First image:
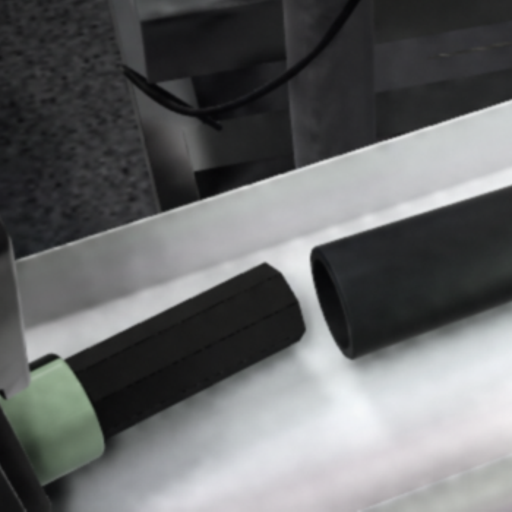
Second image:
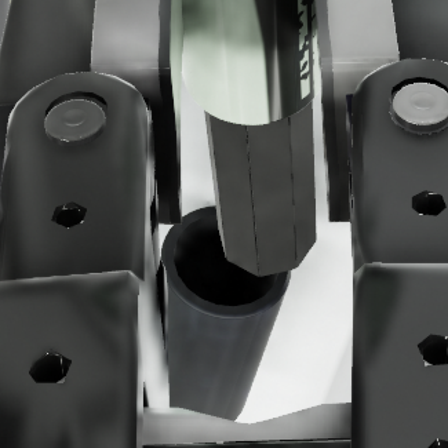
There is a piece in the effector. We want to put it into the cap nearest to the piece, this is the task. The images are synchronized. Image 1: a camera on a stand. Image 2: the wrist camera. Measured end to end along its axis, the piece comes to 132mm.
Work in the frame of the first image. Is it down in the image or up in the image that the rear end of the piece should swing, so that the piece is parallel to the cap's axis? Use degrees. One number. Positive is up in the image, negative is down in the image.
7
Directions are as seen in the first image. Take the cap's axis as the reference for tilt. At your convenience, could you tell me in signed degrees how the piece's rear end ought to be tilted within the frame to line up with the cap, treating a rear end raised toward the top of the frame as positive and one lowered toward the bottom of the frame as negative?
+7°
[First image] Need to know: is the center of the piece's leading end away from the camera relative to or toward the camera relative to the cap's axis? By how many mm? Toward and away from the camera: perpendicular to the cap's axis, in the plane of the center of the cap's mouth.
away, 3.8 mm
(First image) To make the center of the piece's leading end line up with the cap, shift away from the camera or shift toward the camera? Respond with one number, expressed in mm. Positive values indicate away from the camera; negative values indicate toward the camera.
-3.8
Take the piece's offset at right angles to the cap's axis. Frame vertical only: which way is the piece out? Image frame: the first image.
Toward the top
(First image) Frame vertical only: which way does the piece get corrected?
Toward the bottom
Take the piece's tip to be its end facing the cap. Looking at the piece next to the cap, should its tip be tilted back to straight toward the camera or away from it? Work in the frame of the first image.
Its tip should be tilted back toward the camera.
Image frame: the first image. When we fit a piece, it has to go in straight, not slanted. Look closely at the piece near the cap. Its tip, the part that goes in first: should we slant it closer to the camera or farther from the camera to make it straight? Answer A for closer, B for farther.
A
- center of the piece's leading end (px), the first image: (282,301)
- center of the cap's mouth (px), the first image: (331,304)
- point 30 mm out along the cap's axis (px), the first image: (150,365)
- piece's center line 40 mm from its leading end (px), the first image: (57,413)
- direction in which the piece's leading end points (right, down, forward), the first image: [0.82, -0.41, 0.40]
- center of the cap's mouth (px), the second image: (227,259)
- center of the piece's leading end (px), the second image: (267,234)
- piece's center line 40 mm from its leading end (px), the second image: (253,51)
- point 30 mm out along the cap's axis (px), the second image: (260,133)
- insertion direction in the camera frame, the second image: [-0.13, 0.64, 0.76]
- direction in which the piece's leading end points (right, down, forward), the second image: [0.07, 0.64, 0.77]
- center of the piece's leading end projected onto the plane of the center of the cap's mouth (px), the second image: (259,259)
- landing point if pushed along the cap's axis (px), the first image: (320,288)
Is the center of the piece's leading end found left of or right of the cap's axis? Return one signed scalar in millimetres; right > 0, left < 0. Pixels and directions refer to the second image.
4.5
